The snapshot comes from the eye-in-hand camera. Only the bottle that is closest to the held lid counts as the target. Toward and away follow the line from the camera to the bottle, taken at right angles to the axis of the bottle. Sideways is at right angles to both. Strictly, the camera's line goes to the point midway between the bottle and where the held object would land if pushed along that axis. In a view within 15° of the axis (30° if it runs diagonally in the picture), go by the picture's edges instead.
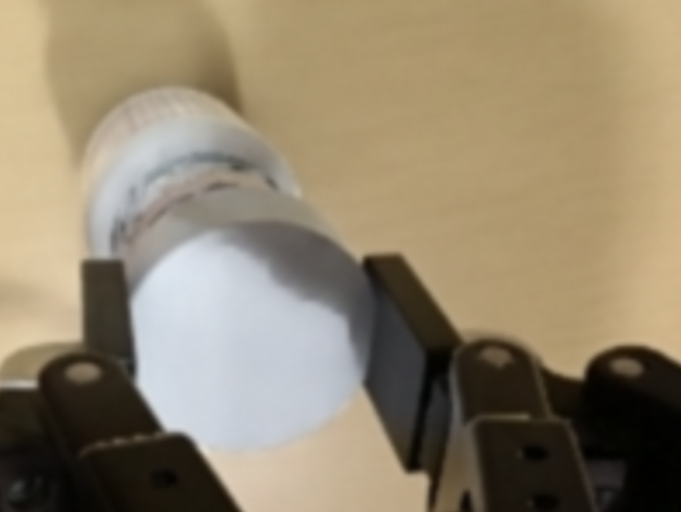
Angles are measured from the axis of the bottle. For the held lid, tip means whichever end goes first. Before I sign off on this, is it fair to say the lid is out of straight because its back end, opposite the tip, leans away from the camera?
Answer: Yes

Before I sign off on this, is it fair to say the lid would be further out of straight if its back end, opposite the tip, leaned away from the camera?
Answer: Yes

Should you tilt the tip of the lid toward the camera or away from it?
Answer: away

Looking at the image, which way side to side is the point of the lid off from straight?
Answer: Right

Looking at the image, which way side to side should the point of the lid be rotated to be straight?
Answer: Left

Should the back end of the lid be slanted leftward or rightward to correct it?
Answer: It should be slanted rightward.
